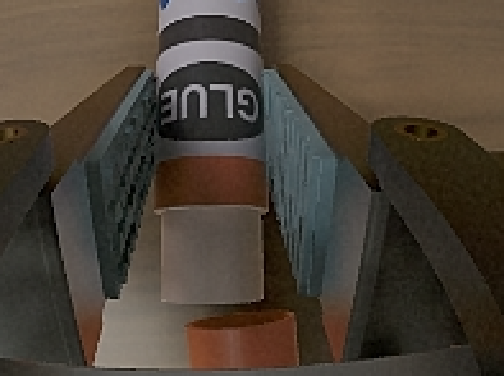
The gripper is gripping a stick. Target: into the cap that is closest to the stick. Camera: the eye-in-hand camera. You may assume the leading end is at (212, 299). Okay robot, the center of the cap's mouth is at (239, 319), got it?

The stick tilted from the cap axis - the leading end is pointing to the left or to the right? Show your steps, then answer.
Leading end at (212, 299)
50 mm back along its center line: (209, 89)
If it were straight, that would be at (193, 89)
The difference has a component of 16.3 px to the right
At about 4.1 px/mm, that's 16.3 / 4.1 = 4.0 mm
Its rear end leans asin(4.0 / 50) = 5° that way, so its leading end points to the left
Answer: Left
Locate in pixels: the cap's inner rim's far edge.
(238, 313)
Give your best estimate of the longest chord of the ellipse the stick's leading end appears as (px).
101 px
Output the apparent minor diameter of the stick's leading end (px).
8 px
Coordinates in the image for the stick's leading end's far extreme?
(213, 295)
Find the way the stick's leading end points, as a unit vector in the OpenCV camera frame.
[0.02, 0.97, -0.23]
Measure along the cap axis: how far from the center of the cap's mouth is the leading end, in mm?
6.0 mm
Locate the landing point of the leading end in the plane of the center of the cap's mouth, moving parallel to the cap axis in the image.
(215, 325)
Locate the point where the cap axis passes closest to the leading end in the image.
(237, 295)
